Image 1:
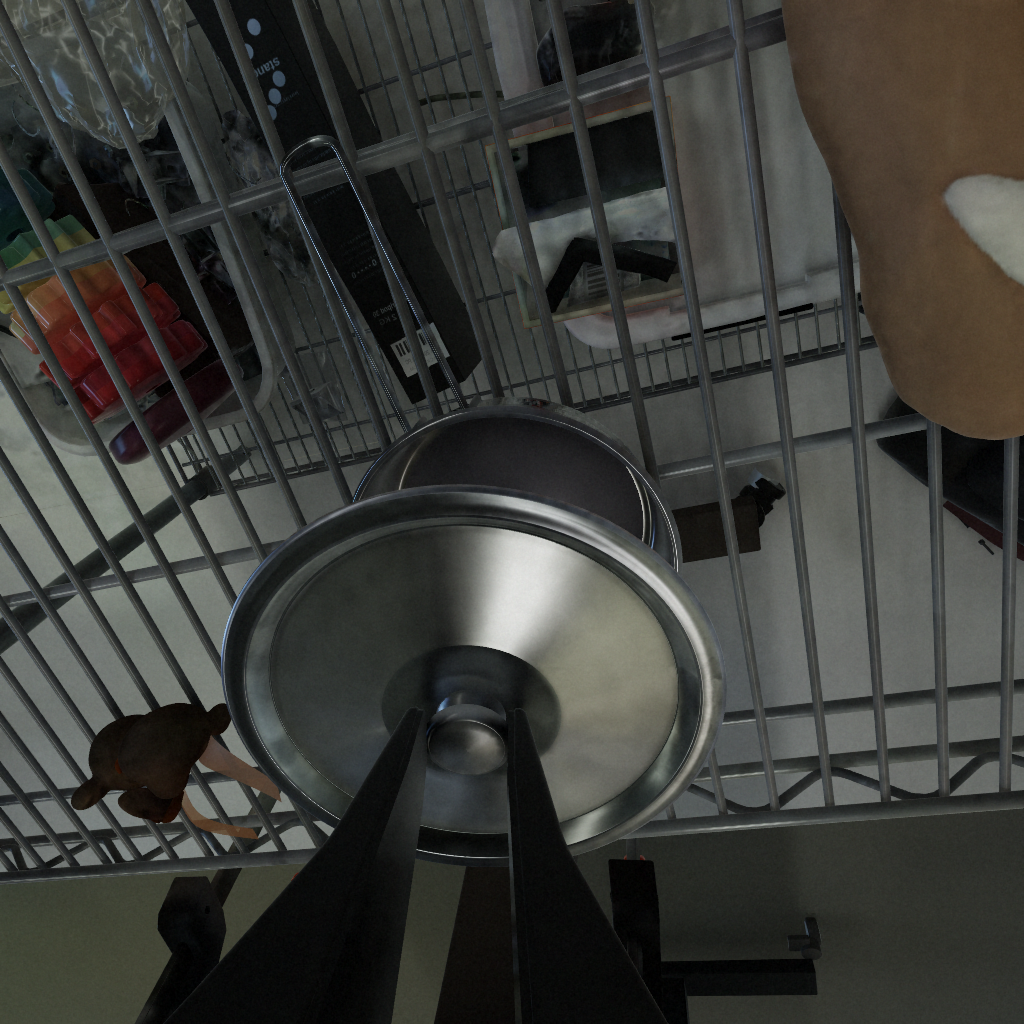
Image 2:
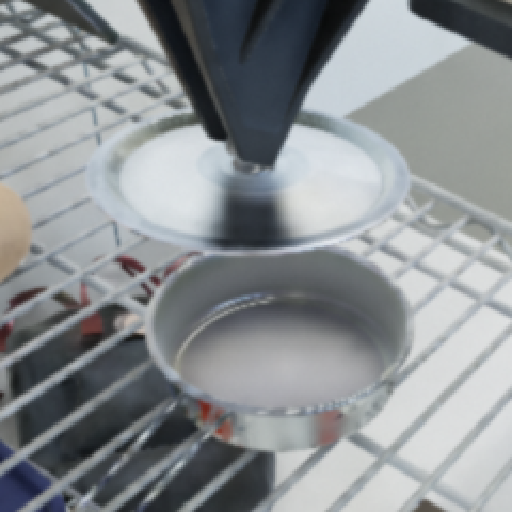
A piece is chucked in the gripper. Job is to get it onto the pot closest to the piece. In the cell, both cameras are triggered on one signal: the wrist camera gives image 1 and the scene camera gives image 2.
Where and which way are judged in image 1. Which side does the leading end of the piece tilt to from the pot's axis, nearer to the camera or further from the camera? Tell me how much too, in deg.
Nearer, 1.0°
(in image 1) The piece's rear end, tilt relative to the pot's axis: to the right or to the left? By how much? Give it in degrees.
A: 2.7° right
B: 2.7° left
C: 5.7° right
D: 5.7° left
C
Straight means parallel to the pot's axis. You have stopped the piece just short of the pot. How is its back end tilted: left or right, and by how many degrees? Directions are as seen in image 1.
Right, 5.7°
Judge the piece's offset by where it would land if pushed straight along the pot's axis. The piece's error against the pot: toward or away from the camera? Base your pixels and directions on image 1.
Toward
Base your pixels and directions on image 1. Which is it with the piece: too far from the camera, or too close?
Too close to the camera, 8.6 mm.
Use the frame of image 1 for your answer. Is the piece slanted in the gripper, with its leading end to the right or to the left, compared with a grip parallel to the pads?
Right
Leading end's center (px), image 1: [473, 697]
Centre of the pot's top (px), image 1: [508, 571]
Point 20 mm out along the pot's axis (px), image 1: [498, 610]
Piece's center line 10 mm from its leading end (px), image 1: [468, 735]
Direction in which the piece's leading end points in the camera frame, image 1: [0.04, -0.48, 0.87]
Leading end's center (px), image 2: [255, 178]
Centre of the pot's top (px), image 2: [284, 316]
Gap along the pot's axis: 0.0632 m
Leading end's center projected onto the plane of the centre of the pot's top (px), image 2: [262, 322]
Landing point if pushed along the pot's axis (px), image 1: [513, 545]
